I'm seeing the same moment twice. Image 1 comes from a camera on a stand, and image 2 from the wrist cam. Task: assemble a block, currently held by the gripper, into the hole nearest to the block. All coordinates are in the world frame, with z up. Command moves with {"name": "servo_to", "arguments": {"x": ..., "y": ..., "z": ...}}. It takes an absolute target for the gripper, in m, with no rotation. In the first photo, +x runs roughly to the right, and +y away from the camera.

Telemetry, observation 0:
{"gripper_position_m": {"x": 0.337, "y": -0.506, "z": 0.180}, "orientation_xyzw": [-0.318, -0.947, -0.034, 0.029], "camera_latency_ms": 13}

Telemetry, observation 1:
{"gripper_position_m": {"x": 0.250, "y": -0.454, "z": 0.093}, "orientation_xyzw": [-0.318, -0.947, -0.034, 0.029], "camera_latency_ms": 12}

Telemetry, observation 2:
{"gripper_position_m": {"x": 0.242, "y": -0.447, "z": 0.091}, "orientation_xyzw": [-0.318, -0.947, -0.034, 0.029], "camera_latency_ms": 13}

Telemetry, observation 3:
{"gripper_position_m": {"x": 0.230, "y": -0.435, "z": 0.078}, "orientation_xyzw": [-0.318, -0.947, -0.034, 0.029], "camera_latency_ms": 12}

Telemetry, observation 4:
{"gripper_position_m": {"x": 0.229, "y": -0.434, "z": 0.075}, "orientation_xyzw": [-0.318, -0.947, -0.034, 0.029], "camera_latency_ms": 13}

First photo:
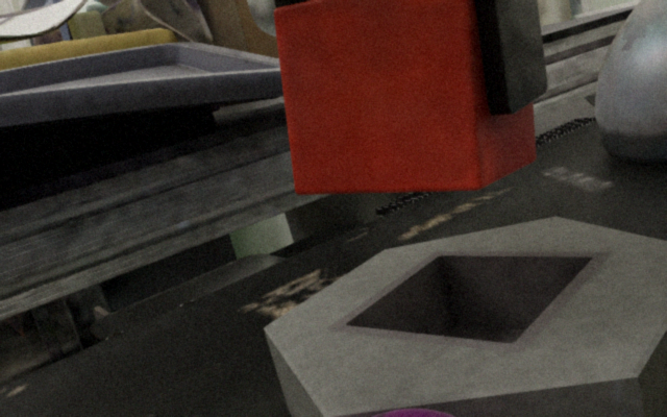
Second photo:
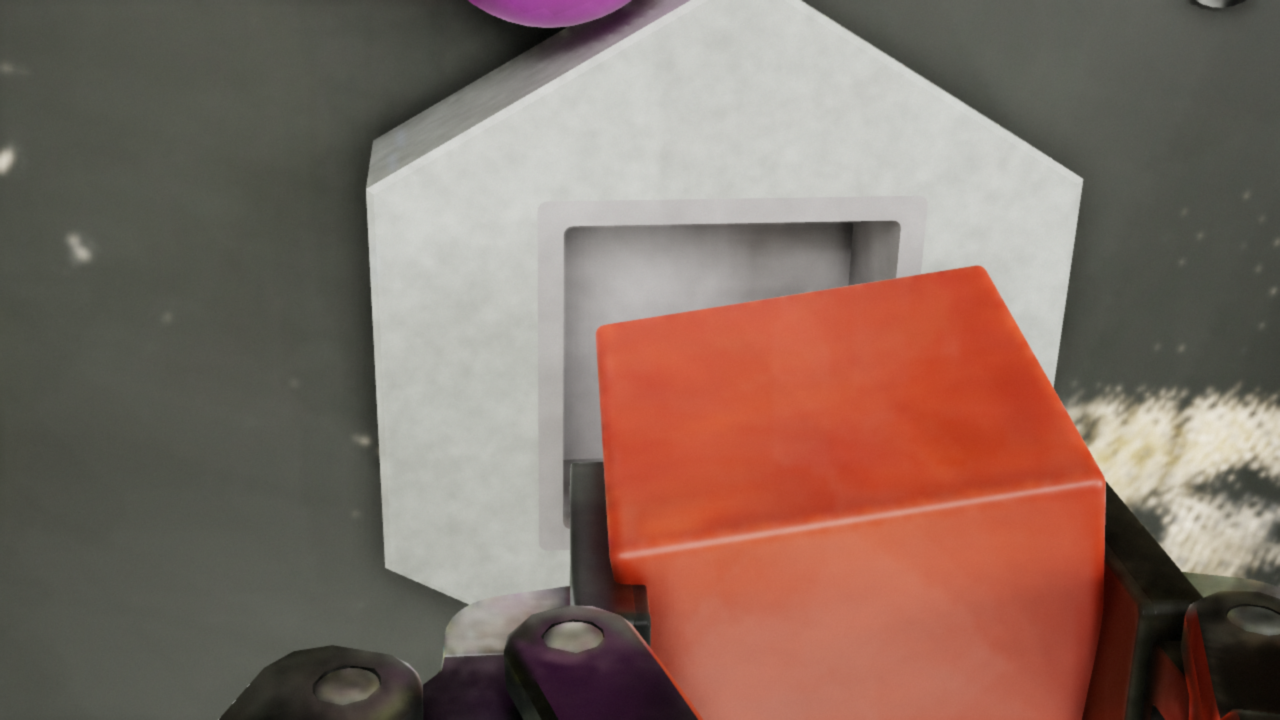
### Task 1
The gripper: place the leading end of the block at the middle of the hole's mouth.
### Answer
{"name": "servo_to", "arguments": {"x": 0.234, "y": -0.433, "z": 0.042}}
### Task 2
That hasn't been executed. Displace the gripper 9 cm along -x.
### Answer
{"name": "servo_to", "arguments": {"x": 0.139, "y": -0.434, "z": 0.075}}
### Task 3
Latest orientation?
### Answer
[-0.318, -0.947, -0.034, 0.029]
